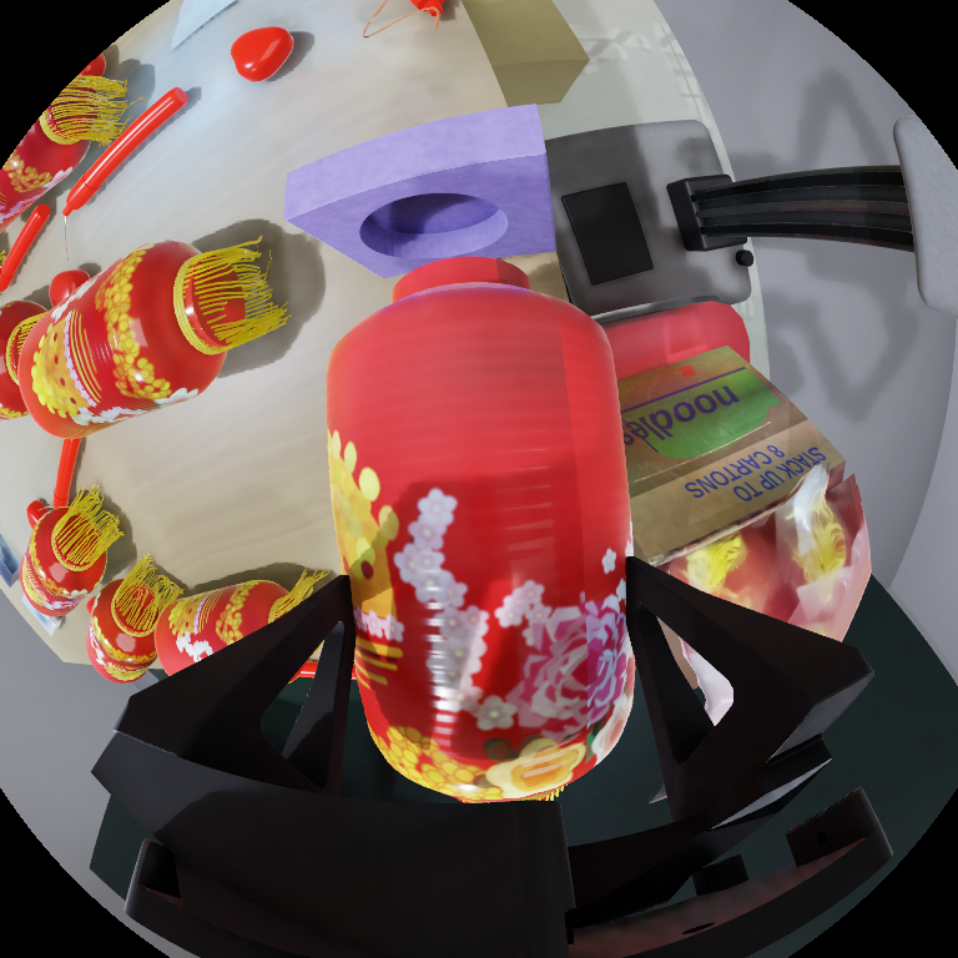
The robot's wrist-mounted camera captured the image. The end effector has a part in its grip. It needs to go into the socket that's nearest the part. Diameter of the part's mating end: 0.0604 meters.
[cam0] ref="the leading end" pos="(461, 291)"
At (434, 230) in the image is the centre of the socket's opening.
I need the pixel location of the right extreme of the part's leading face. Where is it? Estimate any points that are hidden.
(530, 288)

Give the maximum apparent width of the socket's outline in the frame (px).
148 px

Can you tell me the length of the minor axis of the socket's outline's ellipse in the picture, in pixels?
65 px

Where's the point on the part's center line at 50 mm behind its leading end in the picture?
(472, 409)

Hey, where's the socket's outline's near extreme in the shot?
(429, 193)

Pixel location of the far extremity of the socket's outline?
(437, 258)

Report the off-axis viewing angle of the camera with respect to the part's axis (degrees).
62 degrees

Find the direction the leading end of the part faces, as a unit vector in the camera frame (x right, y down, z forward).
[-0.09, -1.00, 0.01]

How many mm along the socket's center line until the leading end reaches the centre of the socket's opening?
29.4 mm

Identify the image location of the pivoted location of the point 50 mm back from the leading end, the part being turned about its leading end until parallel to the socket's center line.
(470, 412)

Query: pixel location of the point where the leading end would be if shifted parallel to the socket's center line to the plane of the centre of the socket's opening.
(456, 229)

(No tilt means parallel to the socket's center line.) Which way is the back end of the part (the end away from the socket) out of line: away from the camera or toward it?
Toward it

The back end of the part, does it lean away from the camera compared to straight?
No

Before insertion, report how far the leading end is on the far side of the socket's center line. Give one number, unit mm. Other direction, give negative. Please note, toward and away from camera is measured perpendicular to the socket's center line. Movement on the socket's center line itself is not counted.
0.3

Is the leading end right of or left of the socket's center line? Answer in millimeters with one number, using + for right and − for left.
9.5

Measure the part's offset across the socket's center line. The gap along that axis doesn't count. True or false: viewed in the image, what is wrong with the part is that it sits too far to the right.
True

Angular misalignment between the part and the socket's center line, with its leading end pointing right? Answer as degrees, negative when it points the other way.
-1

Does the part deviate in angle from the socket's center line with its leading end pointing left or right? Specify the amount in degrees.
Left, 1 degree

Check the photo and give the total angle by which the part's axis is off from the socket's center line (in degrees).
10 degrees
